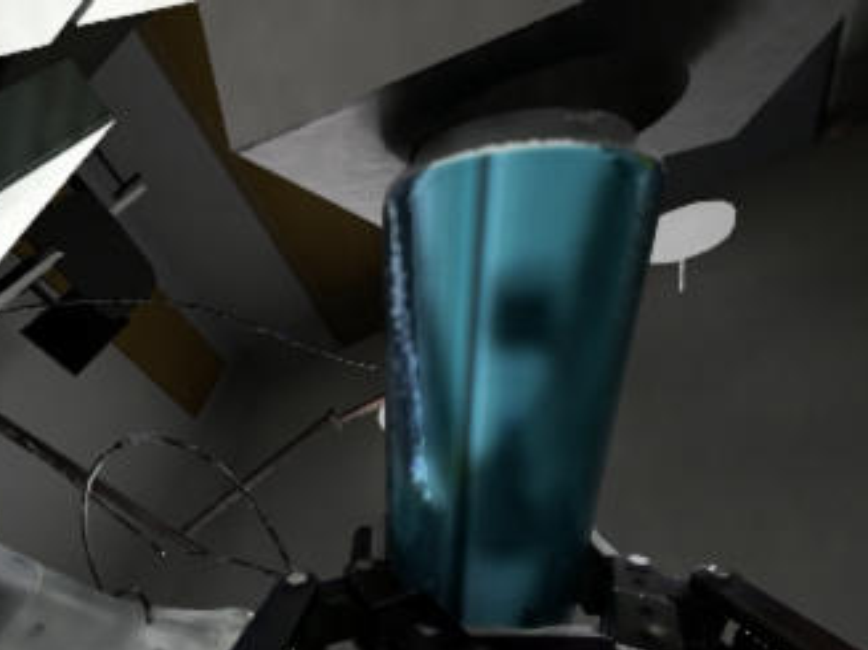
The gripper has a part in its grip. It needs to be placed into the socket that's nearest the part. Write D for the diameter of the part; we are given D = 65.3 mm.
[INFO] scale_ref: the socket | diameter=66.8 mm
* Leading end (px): (517, 157)
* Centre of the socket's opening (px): (533, 139)
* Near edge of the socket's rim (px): (535, 71)
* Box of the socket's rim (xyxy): [408, 52, 689, 189]
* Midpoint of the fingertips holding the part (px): (468, 527)
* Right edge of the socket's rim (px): (683, 95)
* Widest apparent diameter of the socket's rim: 298 px
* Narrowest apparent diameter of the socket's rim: 101 px
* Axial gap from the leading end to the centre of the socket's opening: 7.3 mm
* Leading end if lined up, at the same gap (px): (533, 173)
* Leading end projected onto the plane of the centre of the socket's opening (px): (516, 119)

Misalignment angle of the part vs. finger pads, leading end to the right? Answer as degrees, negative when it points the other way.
+1

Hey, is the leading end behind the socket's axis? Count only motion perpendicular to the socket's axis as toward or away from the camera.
No

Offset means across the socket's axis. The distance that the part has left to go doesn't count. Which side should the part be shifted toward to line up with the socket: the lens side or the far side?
the far side

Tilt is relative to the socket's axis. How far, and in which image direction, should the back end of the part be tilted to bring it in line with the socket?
8° to the right

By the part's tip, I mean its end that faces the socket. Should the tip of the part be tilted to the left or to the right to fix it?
The tip should be tilted to the left.

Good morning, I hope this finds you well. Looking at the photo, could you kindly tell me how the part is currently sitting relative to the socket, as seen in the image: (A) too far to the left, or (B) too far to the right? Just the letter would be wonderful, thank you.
A
